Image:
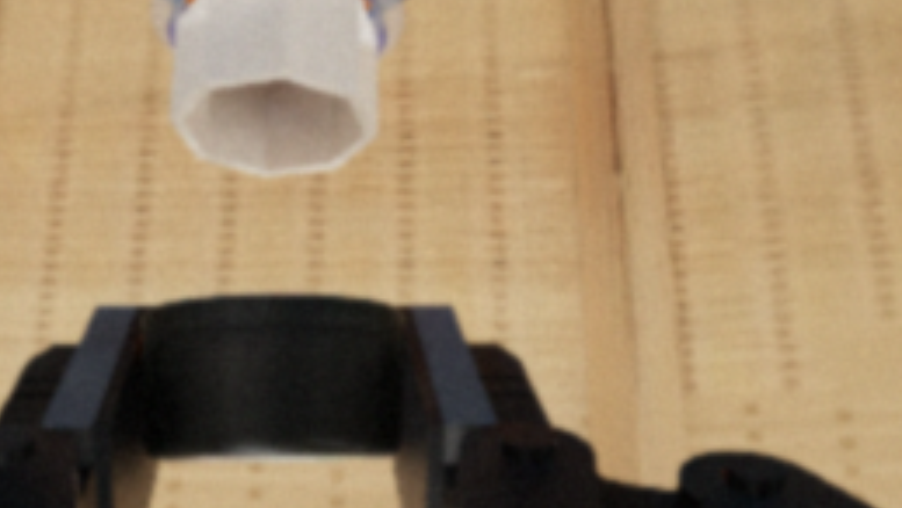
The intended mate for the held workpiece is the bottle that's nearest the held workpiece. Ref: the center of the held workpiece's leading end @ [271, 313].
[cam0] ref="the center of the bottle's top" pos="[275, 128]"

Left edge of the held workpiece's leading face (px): [141, 314]
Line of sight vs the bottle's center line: 60°
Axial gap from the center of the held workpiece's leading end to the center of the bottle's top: 22.6 mm
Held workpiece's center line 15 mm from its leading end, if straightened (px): [267, 436]
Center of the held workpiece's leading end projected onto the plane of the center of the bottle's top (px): [277, 145]
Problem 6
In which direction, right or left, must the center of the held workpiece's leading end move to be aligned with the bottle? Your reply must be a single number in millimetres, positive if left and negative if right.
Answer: 0.3
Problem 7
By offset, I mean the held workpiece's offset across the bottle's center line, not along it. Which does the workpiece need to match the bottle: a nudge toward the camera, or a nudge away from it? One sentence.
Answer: It needs a nudge toward the camera.
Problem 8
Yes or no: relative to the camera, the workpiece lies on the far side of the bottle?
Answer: Yes
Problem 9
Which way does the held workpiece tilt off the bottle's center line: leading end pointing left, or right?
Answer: Left
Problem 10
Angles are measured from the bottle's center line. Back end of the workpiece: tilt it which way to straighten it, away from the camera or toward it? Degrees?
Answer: Toward the camera, 13°
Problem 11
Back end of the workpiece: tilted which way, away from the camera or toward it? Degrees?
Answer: Away from the camera, 13°
